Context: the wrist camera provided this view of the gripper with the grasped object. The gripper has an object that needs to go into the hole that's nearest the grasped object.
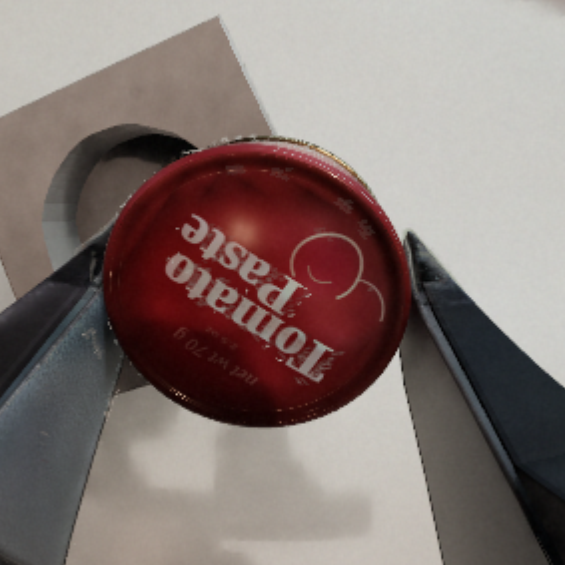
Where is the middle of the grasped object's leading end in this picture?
[270, 250]

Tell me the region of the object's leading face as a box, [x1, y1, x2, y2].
[156, 136, 387, 355]

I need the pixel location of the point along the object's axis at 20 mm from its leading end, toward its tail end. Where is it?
[261, 272]

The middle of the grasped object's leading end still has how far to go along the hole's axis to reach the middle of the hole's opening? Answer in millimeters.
15 mm

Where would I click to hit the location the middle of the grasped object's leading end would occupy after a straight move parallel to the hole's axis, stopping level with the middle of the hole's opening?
[274, 245]

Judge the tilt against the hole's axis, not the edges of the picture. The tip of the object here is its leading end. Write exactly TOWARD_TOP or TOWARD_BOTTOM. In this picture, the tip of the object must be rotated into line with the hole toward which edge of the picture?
TOWARD_BOTTOM

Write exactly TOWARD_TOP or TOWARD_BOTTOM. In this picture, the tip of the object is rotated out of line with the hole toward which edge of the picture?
TOWARD_TOP

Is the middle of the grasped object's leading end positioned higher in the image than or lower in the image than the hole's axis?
Lower

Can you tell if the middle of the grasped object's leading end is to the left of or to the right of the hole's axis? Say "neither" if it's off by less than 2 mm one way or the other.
Right

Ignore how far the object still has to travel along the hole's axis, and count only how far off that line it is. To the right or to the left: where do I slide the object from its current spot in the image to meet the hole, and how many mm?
To the left, 37 mm

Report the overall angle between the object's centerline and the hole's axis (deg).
6
